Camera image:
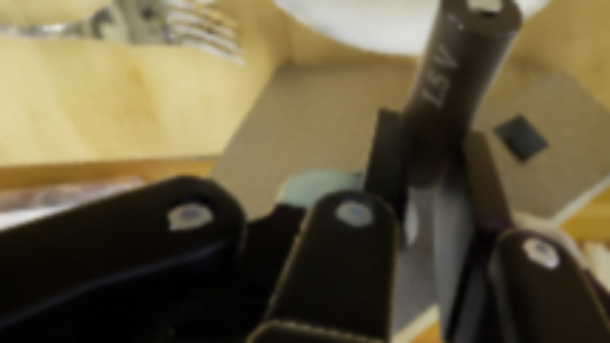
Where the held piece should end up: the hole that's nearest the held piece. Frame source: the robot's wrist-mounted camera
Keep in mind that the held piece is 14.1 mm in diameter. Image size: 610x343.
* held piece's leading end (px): (418, 163)
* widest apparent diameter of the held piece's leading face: 61 px
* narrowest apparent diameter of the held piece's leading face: 53 px
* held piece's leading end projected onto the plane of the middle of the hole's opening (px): (404, 200)
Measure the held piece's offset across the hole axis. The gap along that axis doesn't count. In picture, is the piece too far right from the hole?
Yes
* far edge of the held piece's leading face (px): (426, 138)
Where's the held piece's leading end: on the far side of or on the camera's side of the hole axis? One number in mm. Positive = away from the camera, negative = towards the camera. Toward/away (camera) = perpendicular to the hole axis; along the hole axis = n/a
+6.8
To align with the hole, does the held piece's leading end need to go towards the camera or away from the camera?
towards
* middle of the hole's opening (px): (380, 219)
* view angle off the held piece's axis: 33°
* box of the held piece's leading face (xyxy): [388, 136, 447, 192]
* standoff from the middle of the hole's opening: 18.4 mm
